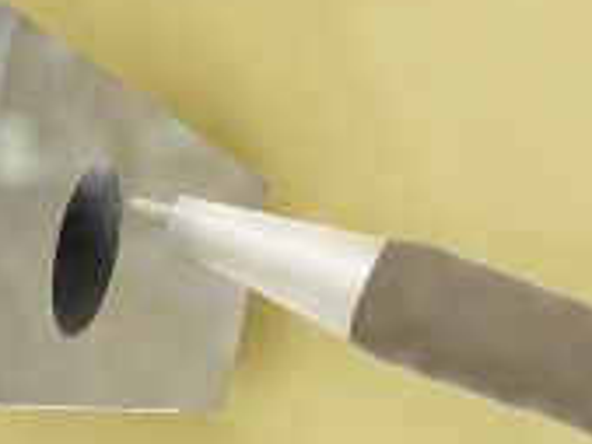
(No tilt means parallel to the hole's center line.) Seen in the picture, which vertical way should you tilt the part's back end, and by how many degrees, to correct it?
Up, 10.4°
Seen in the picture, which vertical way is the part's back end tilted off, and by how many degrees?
Down, 10.4°
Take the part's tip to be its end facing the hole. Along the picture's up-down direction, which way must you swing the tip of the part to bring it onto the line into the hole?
Downward
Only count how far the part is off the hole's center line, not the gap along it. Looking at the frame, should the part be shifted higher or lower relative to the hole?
Lower
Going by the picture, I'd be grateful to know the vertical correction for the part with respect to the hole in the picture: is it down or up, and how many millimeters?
Down, 4 mm
